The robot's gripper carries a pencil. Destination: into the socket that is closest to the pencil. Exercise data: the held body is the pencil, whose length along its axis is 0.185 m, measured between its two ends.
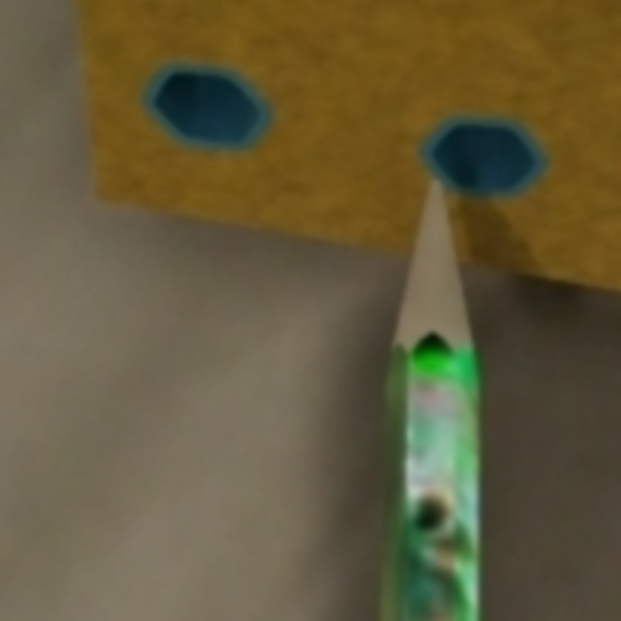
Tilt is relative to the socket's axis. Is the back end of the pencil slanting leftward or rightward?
It slants rightward.

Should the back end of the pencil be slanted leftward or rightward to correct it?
It should be slanted leftward.

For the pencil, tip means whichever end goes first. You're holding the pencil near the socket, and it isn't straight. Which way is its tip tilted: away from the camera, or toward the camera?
away

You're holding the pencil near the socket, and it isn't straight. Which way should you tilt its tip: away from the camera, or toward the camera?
toward

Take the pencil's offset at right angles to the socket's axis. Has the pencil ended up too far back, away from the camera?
No

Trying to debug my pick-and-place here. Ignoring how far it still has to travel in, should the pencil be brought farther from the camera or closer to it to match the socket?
Farther

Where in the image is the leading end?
(435, 183)

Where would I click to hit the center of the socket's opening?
(483, 158)

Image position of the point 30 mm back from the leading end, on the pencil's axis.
(431, 482)

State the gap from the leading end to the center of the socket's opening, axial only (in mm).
6 mm

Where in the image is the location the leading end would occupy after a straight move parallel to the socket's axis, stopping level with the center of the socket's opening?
(443, 123)

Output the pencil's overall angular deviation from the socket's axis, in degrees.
6°
